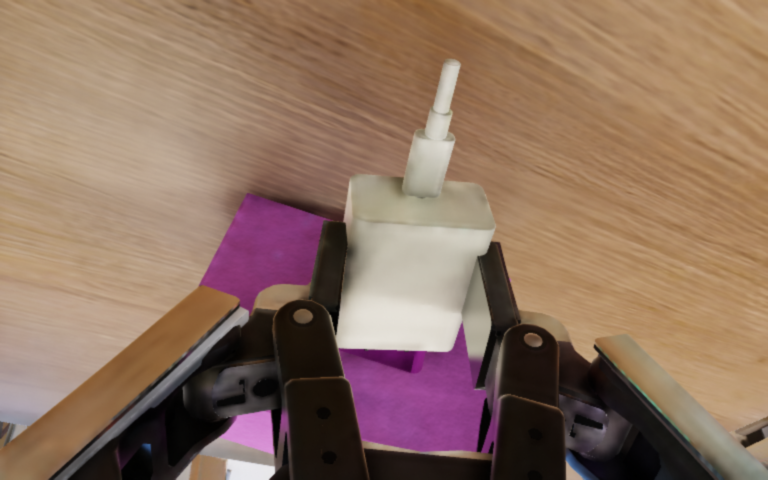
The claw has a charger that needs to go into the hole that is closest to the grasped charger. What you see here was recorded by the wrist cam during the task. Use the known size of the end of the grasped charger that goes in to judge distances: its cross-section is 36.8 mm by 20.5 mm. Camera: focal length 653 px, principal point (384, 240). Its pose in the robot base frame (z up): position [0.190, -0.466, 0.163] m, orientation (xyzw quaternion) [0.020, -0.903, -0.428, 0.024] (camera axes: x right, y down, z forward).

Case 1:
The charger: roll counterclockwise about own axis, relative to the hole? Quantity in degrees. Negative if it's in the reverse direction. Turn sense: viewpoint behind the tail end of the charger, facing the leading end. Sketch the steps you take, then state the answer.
Across its leading end, its midline runs from (363, 343) to (407, 345)
Matched to the hole, that would run from (363, 338) to (407, 349)
So it's rolled about 16° counterclockwise
So: 16

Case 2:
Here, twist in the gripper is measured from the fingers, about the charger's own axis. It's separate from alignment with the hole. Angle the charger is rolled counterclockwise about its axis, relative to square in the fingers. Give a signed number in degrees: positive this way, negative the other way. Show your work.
Across its leading end, its midline runs from (363, 343) to (407, 345)
Square in the fingers, that would run from (363, 341) to (407, 347)
So it's rolled about 7° counterclockwise
So: 7

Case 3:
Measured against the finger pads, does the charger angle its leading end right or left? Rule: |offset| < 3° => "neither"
neither

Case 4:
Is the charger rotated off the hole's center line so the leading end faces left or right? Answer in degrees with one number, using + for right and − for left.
7

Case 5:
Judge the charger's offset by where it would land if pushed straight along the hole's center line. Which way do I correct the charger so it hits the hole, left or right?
left

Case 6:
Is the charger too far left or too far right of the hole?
right

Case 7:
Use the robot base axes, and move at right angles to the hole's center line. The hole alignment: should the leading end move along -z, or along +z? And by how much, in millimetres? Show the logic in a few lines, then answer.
Move right ≈ -6.2 mm, along [-0.92, 0.16, 0.37]
Move farther from the camera ≈ 5.0 mm, along [-0.36, 0.06, -0.93]
z: -6.2 × 0.37 + 5.0 × -0.93 = -6.9 mm
So: 6.9 mm -z

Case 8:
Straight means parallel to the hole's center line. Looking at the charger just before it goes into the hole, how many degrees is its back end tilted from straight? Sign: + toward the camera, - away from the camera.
-9°

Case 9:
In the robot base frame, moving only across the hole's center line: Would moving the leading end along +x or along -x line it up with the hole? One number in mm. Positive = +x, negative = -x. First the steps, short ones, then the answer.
Move right ≈ -6.2 mm, along [-0.92, 0.16, 0.37]
Move farther from the camera ≈ 5.0 mm, along [-0.36, 0.06, -0.93]
x: -6.2 × -0.92 + 5.0 × -0.36 = 3.9 mm
So: 3.9

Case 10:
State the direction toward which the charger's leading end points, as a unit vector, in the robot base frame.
[0.11, 0.98, 0.18]

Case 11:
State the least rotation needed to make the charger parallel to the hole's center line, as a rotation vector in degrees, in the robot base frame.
[-10, 2, -3]

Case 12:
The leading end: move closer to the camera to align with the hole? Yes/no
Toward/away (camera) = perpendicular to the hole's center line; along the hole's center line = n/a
no

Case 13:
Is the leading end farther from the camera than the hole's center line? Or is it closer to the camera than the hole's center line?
closer

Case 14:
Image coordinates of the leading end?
(385, 344)

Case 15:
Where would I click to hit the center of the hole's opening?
(370, 329)

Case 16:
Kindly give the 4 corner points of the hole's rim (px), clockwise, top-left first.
(323, 285), (431, 320), (420, 376), (304, 339)

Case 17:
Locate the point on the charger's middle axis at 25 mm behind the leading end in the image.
(399, 287)

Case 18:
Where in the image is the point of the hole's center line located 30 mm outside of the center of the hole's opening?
(392, 275)

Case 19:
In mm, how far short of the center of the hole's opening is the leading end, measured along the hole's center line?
3.4 mm

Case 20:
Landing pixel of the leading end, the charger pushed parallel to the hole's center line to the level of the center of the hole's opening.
(383, 349)
